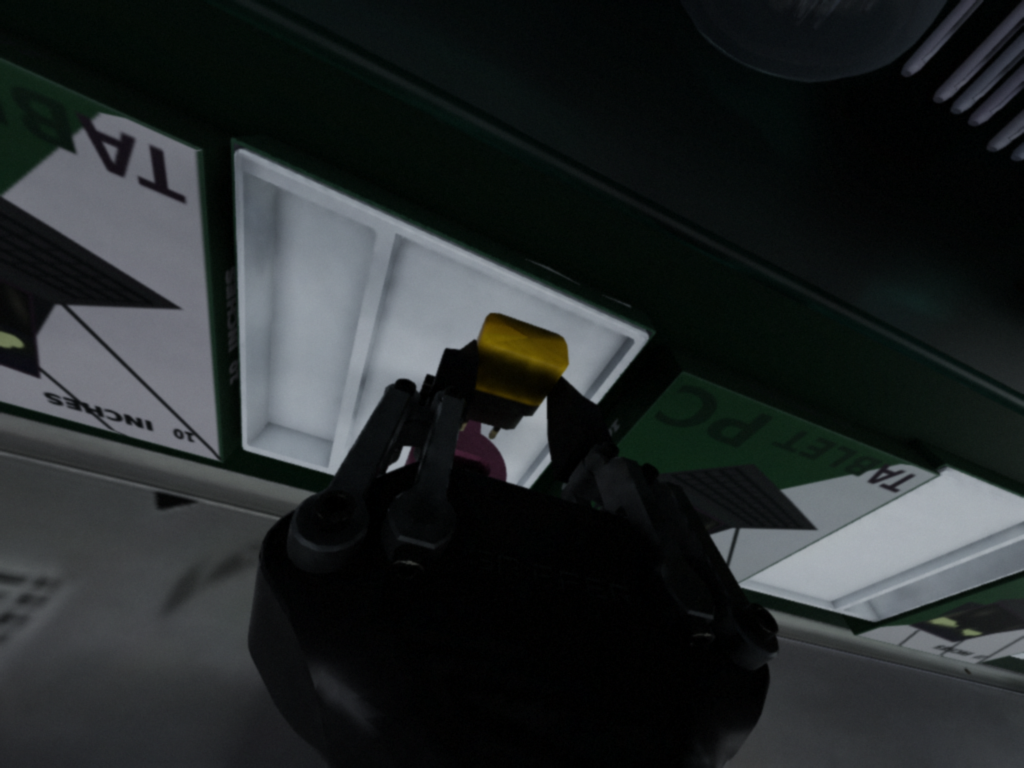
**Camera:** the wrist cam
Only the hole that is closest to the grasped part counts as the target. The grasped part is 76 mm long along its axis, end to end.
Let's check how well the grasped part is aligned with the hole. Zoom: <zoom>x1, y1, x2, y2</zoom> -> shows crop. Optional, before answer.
<zoom>360, 240, 620, 500</zoom>
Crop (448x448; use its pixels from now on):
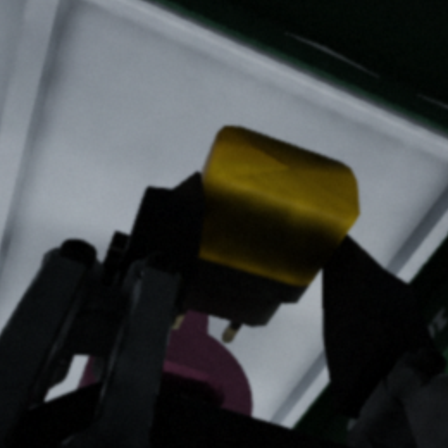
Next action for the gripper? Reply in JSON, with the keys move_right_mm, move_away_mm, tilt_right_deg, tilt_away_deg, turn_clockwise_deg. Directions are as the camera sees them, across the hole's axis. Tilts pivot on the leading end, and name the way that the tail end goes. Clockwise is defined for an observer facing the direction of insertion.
{"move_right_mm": 0.1, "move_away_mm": 2.9, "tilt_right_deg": -1, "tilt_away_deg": 9, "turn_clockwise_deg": 0}
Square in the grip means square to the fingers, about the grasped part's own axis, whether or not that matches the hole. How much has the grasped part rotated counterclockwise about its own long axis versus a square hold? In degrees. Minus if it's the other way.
3
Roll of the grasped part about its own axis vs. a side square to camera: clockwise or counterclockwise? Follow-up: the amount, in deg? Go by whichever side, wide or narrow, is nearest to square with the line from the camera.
counterclockwise, 17 degrees
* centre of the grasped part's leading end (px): [198, 333]
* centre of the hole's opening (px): [173, 383]
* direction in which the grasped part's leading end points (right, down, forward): [-0.36, 0.62, 0.69]
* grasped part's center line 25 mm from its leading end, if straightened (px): [226, 281]
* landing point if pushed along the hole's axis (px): [170, 388]
